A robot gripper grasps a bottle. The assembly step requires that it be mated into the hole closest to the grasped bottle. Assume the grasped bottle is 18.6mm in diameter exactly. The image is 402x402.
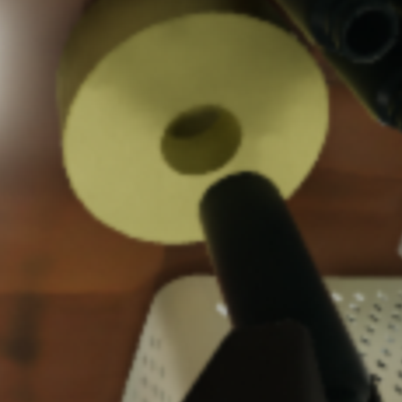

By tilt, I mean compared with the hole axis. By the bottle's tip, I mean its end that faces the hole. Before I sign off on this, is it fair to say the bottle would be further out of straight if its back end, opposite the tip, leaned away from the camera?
No

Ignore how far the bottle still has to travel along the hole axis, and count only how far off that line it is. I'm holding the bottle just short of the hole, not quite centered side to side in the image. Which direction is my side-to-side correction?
Leftward.

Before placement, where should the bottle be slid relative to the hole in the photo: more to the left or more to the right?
It should be slid more to the left.
